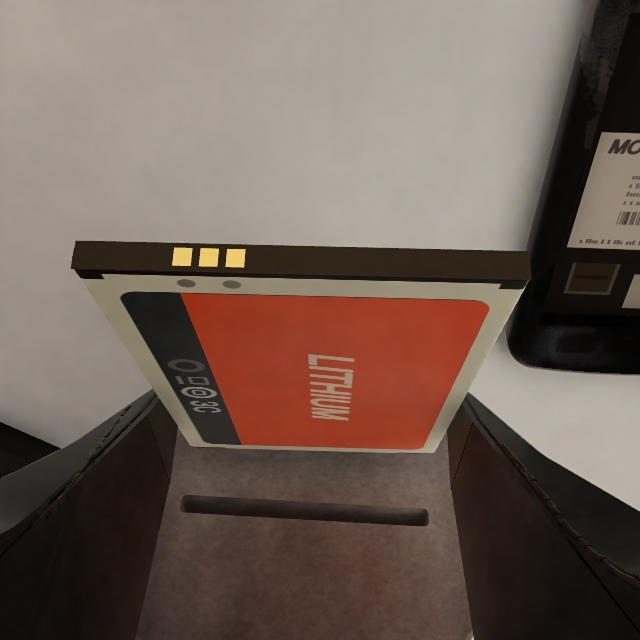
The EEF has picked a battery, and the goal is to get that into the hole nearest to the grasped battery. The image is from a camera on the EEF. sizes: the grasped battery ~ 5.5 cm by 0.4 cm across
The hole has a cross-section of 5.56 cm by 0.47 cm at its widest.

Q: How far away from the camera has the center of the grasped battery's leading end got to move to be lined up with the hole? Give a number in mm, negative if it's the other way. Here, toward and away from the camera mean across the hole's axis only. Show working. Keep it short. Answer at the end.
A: Leading end at (312, 441), hole at (304, 510)
Gap along the axis ≈ 11.3 mm
Pushed straight in, it lands at (311, 472)
Its miss has a component of 38.4 px away from the camera
Scale that way ≈ 3.66 px/mm
Offset = 38.4 / 3.66 = 10.5 mm
=> -10.5
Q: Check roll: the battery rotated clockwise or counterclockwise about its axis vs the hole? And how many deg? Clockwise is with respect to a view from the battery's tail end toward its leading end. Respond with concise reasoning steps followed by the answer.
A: Across its leading end, its midline runs from (193, 438) to (431, 445)
Matched to the hole, that would run from (193, 435) to (431, 447)
So it's rolled about 1° counterclockwise
=> counterclockwise, 1°
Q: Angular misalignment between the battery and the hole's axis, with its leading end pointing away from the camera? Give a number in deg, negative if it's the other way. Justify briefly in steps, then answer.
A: If it were straight, the battery would be seen about 39° from end-on
It's seen about 14° from end-on
Its tail end leans 39 - 14 = 25° towards the camera, so its leading end points away from the camera
=> 25
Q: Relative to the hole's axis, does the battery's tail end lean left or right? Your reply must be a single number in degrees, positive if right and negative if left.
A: -2
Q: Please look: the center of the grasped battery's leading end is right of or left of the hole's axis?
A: right
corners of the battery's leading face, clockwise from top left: (194, 429), (431, 436), (431, 454), (192, 447)
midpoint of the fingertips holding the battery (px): (310, 382)
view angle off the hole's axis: 34°
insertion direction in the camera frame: [-0.03, 0.74, 0.67]
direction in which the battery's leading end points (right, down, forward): [0.01, 0.40, 0.92]
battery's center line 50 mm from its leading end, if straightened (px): (318, 266)
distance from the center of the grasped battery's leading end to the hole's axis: 10.6 mm
